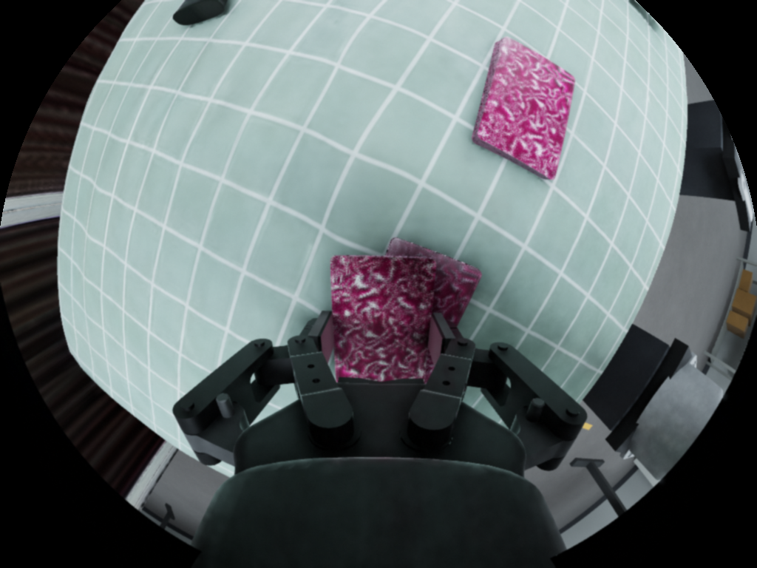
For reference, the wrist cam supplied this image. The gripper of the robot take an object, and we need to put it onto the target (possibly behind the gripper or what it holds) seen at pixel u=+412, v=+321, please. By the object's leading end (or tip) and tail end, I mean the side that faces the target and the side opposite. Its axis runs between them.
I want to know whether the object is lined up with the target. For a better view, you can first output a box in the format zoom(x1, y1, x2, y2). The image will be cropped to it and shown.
zoom(160, 180, 490, 510)
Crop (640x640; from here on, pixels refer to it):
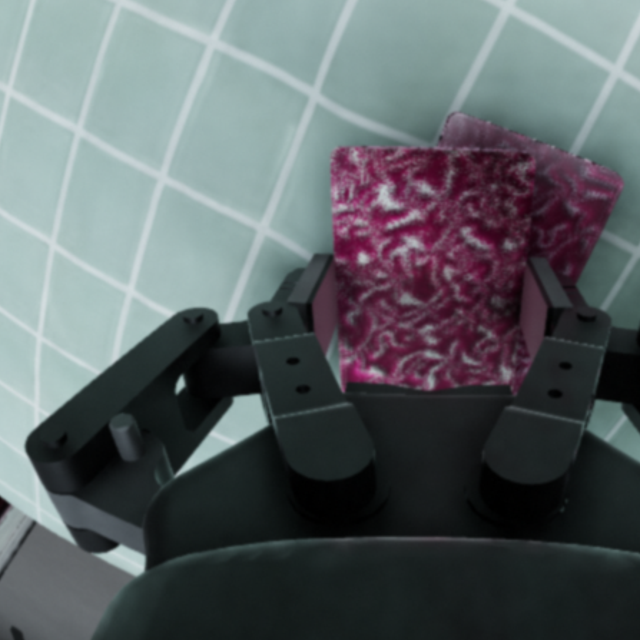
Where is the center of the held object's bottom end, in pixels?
(428, 288)
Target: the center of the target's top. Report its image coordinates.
(489, 274)
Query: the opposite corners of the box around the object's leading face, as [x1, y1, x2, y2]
[331, 145, 527, 400]
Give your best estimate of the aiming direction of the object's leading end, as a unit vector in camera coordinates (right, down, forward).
[0.01, -0.27, 0.96]
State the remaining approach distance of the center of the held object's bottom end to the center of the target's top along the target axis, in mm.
3.2 mm
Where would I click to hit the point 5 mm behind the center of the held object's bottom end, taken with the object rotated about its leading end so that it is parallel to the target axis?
(429, 295)
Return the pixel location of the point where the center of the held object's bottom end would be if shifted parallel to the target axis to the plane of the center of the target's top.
(428, 283)
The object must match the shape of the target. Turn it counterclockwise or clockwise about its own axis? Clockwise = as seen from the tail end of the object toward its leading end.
clockwise
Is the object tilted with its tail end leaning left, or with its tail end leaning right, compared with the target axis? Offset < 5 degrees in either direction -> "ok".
ok
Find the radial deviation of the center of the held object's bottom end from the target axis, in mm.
19.4
